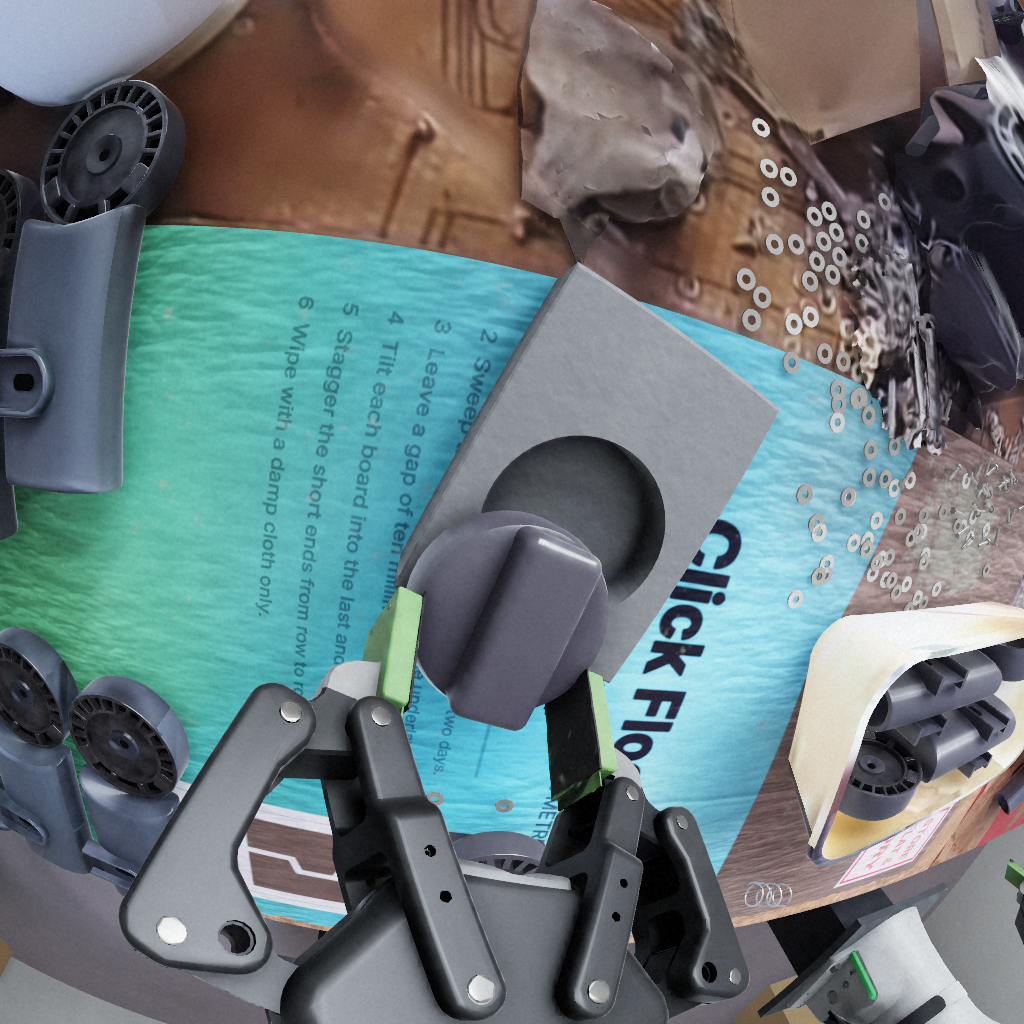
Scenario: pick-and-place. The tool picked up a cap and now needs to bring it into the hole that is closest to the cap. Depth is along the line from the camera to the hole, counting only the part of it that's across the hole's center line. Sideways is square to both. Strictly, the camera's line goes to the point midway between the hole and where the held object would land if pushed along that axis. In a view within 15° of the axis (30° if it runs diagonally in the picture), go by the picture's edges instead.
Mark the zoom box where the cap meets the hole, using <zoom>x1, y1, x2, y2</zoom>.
<zoom>220, 340, 750, 870</zoom>
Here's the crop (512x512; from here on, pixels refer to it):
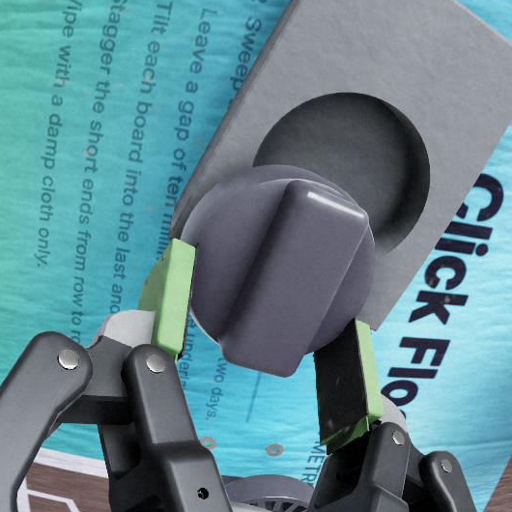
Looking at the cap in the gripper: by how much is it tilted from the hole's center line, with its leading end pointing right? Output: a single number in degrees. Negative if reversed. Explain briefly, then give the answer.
Leading end at (272, 257)
30 mm back along its center line: (299, 293)
If it were straight, that would be at (283, 303)
The difference has a component of 18.4 px right
At about 3.63 px/mm, that's 18.4 / 3.63 = 5.1 mm
Its back end leans asin(5.1 / 30) = 10° that way, so its leading end points left
Answer: -10
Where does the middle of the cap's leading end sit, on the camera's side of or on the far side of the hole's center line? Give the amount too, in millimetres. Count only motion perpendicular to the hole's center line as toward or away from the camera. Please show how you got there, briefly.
Leading end at (272, 257), hole at (343, 186)
Gap along the axis ≈ 7.4 mm
Pushed straight in, it lands at (269, 248)
Its miss has a component of 24.8 px away from the camera
Scale that way ≈ 2.73 px/mm
Offset = 24.8 / 2.73 = 9.1 mm
Answer: 9.1 mm to the far side
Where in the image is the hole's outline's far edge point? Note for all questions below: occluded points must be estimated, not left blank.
(375, 260)
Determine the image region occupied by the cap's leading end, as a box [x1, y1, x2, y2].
[178, 164, 359, 340]
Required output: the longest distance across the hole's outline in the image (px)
186
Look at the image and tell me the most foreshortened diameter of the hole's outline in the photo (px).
172
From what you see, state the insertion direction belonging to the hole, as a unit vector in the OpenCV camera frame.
[-0.12, -0.26, 0.96]
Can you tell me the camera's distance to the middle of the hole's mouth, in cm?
17.1 cm
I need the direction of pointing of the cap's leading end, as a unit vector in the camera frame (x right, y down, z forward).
[-0.26, -0.16, 0.95]
